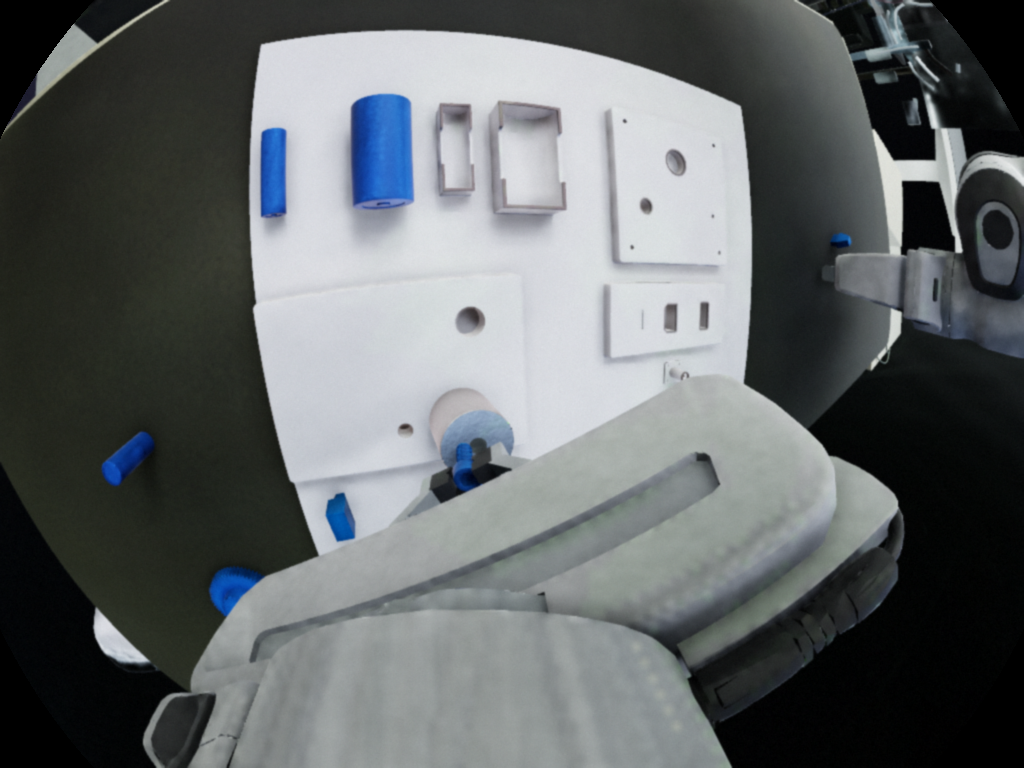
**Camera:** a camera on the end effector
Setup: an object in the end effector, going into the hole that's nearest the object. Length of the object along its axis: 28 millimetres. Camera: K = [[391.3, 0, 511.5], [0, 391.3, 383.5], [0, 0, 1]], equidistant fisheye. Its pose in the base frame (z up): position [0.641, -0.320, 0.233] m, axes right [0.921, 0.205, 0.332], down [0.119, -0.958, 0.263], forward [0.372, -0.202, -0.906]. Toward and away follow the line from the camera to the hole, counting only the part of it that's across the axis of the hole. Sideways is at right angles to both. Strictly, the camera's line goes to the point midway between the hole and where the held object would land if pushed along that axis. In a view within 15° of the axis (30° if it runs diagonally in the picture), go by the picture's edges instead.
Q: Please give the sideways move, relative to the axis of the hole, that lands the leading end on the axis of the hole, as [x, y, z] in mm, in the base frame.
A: [7.3, 2.2, 0.0]
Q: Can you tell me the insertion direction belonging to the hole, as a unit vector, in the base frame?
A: [0.00, 0.00, -1.00]
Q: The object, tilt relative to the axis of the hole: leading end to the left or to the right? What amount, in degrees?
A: Right, 10°
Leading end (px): [464, 449]
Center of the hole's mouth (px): [478, 445]
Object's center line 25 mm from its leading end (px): [467, 476]
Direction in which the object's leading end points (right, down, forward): [-0.17, -0.32, 0.93]
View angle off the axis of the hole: 29°
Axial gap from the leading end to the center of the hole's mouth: 1.1 mm
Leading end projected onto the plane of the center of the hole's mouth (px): [463, 448]
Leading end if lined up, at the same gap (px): [478, 446]
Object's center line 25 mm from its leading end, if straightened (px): [476, 473]
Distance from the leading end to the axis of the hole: 7.6 mm
